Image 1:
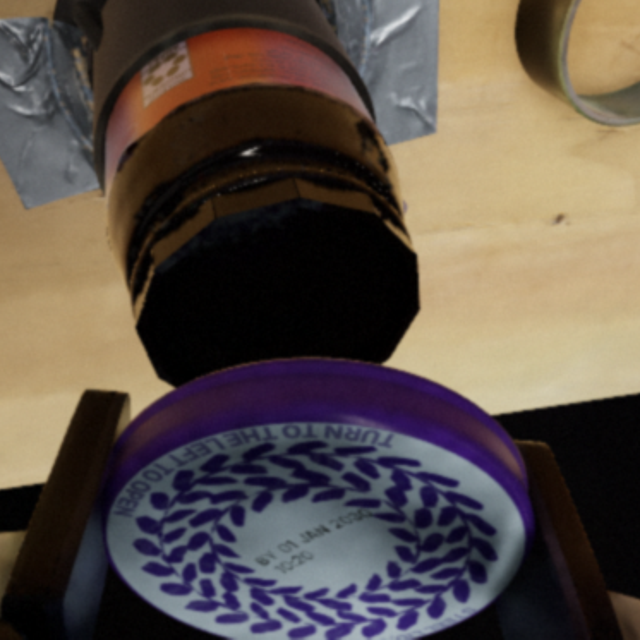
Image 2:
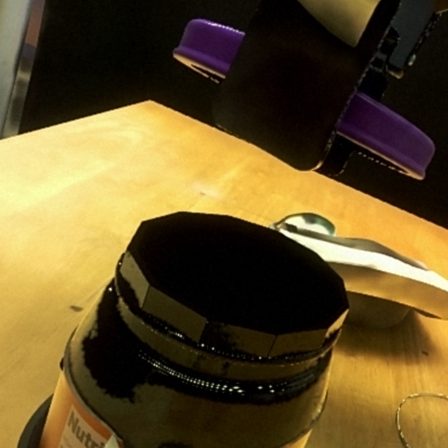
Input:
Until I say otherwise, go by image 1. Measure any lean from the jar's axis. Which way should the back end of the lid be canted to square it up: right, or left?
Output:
It should be canted right.
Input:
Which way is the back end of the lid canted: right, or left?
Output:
It's canted left.
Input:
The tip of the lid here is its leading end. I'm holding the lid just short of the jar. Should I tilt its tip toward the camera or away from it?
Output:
Toward the camera.
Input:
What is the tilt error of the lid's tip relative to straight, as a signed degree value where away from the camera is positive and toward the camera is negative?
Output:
+5°
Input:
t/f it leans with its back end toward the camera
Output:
true
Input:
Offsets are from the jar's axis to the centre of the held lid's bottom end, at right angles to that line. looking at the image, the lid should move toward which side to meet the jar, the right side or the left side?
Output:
the right side
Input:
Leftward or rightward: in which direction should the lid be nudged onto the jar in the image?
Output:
Rightward
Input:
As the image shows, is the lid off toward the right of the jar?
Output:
No
